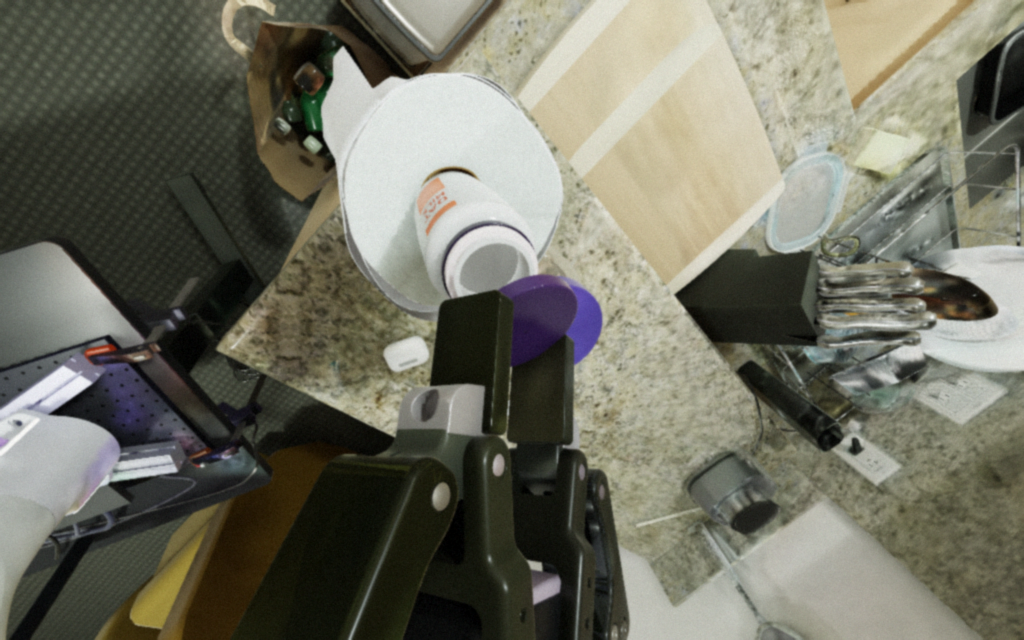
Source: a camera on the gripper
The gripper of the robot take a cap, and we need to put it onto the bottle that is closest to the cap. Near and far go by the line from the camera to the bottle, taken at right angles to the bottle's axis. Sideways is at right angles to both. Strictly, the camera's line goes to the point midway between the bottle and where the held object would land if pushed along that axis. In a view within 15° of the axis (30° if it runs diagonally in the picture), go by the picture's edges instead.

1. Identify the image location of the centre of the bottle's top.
(495, 278)
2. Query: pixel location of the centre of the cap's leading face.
(519, 319)
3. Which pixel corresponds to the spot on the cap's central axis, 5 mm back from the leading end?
(526, 330)
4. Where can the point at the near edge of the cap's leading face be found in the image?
(501, 287)
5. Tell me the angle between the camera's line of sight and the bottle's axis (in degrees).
28
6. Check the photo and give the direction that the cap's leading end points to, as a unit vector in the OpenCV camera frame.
[-0.43, -0.71, 0.56]
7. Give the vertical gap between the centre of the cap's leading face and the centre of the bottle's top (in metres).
0.0327
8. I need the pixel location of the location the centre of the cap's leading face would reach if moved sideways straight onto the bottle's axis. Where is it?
(519, 319)
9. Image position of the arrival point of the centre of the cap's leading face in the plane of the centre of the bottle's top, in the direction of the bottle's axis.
(495, 278)
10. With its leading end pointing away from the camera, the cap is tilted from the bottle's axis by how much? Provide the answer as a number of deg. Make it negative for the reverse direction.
-22
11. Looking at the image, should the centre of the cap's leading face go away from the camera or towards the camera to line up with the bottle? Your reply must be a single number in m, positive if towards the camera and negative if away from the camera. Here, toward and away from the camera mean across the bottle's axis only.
0.0002
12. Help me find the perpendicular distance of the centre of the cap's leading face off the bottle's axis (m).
0.0002
